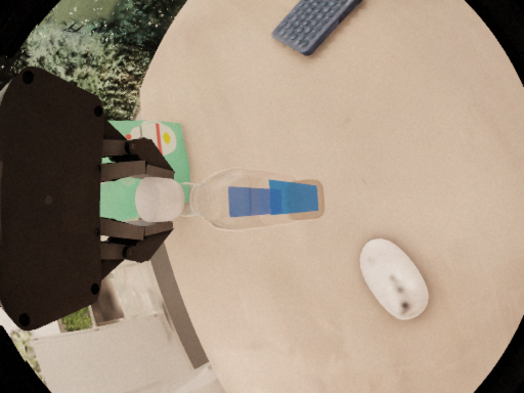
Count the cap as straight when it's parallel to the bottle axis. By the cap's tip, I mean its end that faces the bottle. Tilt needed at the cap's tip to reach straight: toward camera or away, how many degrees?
Toward, 15°

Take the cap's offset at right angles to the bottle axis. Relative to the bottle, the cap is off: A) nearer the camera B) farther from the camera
B

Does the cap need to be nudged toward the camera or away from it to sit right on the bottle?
Toward it

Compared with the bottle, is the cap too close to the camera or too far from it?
Too far
